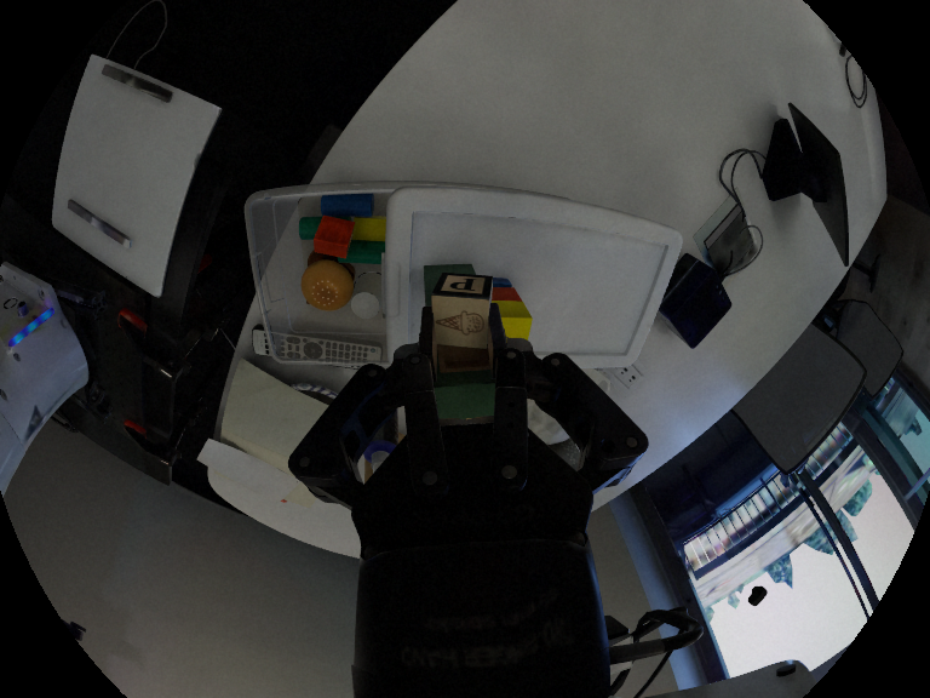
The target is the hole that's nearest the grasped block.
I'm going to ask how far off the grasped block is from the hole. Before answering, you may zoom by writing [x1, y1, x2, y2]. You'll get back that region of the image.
[400, 230, 540, 370]
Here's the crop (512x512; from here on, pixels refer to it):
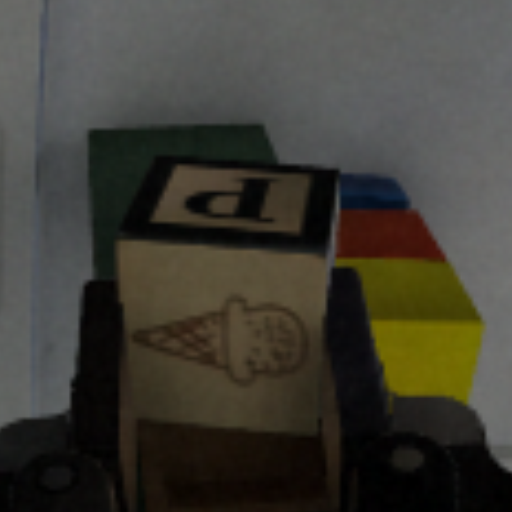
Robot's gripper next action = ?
Roll the grasped block 16° anticlockwise, as seen from its back end. Shift the grasped block 4.0 mm to the right. Then push it straight in.
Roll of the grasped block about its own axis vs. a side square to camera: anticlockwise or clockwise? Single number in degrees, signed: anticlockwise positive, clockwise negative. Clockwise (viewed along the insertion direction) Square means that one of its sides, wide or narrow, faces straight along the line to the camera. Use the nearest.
-8
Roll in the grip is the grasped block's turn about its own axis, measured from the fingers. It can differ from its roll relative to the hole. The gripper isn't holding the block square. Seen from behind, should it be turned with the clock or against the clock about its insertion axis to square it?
It should be turned against the clock.
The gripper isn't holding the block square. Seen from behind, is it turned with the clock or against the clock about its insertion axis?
It's turned with the clock.
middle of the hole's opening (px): (255, 445)
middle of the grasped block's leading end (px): (232, 377)
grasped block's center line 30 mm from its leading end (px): (235, 203)
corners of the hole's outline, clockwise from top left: (152, 399), (331, 388), (368, 495), (167, 509)
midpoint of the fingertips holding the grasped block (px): (222, 325)
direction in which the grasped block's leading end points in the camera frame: [-0.02, 0.81, 0.58]
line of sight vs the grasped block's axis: 57°
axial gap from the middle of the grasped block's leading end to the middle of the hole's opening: 13.0 mm
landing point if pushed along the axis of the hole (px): (230, 445)
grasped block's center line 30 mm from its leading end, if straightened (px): (235, 202)
